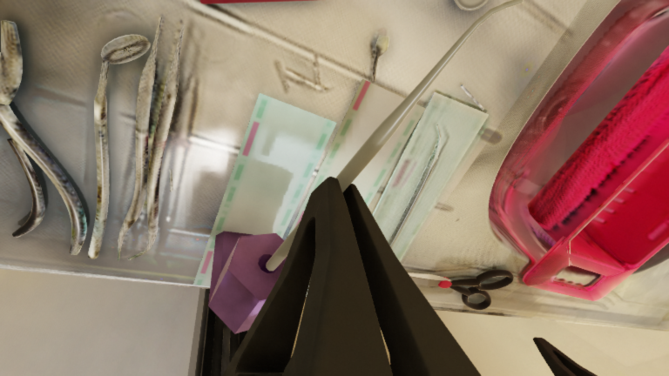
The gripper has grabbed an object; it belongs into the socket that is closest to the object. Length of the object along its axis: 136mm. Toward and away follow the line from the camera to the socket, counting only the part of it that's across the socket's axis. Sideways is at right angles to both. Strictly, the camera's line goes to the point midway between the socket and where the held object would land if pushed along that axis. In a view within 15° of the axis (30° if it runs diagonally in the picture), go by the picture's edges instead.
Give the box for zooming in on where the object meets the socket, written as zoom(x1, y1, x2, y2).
zoom(210, 230, 310, 330)
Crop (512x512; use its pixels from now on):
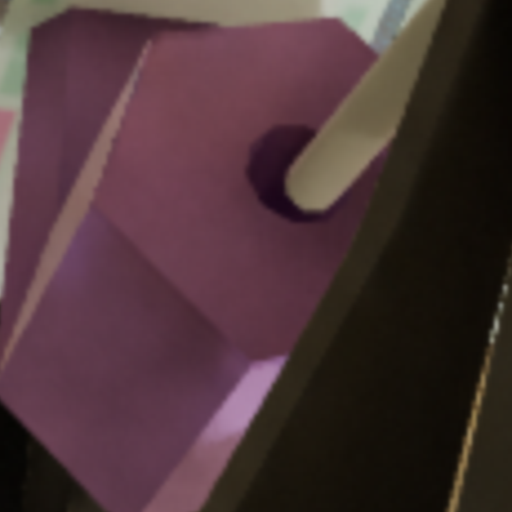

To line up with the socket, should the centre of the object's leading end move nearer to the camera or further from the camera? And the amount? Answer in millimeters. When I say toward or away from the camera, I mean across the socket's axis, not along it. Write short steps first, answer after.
Leading end at (309, 188), socket at (299, 173)
Gap along the axis ≈ 4.8 mm
Pushed straight in, it lands at (291, 214)
Its miss has a component of 38.6 px nearer to the camera
Scale that way ≈ 8.74 px/mm
Offset = 38.6 / 8.74 = 4.4 mm
=> 4.4 mm further

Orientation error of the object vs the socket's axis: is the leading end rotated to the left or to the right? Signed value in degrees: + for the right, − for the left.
-3

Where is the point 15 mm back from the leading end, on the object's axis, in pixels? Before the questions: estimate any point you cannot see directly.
(373, 113)

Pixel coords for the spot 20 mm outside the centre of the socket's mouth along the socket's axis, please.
(375, 62)

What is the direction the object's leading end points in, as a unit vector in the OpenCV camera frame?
[-0.51, 0.61, 0.61]

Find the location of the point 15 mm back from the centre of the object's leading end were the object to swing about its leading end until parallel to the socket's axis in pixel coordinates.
(367, 104)
